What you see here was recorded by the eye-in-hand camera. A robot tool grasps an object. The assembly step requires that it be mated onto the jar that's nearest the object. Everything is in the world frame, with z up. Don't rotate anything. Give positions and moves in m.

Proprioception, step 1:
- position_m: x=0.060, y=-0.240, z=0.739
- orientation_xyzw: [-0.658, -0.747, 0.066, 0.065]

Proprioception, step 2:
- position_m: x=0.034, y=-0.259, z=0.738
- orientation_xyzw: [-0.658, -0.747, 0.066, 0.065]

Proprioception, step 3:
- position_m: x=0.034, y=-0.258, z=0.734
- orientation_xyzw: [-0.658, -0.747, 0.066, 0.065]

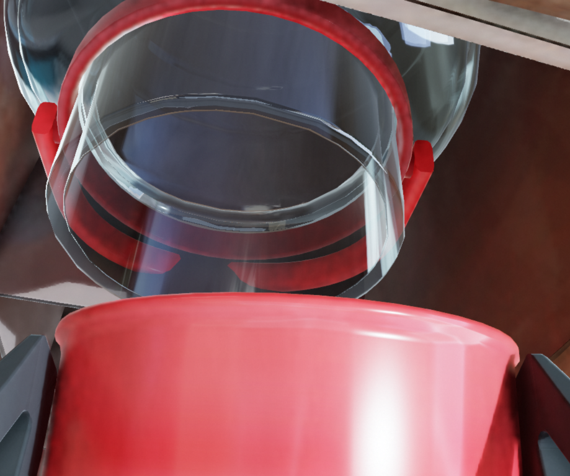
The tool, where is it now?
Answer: x=0.034, y=-0.258, z=0.734
